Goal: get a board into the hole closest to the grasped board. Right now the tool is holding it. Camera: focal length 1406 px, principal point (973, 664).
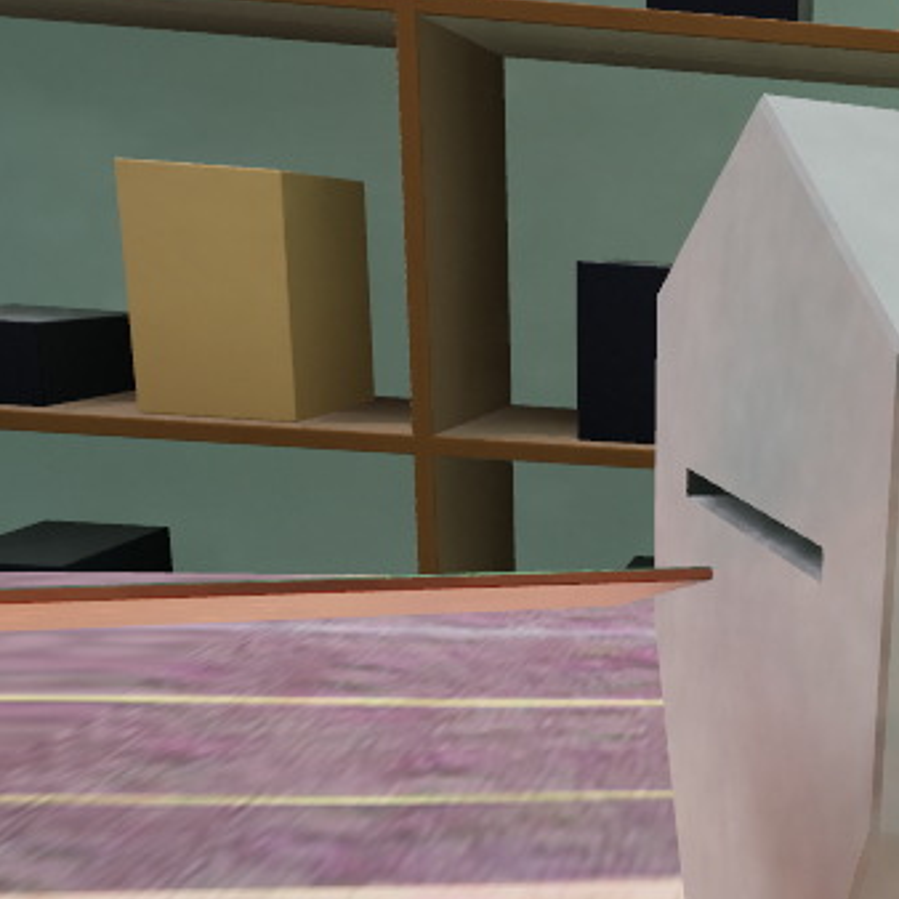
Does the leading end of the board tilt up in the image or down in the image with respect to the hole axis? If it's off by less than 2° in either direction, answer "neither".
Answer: neither
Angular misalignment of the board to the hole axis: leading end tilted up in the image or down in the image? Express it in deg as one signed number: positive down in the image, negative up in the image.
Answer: 0
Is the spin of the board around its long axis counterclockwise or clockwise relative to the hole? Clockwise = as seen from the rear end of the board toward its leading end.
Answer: counterclockwise
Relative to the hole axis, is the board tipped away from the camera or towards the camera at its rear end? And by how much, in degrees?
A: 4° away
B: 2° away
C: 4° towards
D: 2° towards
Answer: B
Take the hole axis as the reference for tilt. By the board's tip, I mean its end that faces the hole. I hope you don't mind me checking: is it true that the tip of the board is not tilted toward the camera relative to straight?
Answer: No
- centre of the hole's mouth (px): (746, 518)
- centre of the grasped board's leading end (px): (658, 588)
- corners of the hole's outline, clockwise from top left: (686, 467), (823, 547), (822, 584), (686, 496)
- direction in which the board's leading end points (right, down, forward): [0.90, -0.06, 0.44]
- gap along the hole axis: 1.00 cm
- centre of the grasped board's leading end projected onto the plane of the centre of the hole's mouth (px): (755, 584)
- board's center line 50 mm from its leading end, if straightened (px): (55, 615)
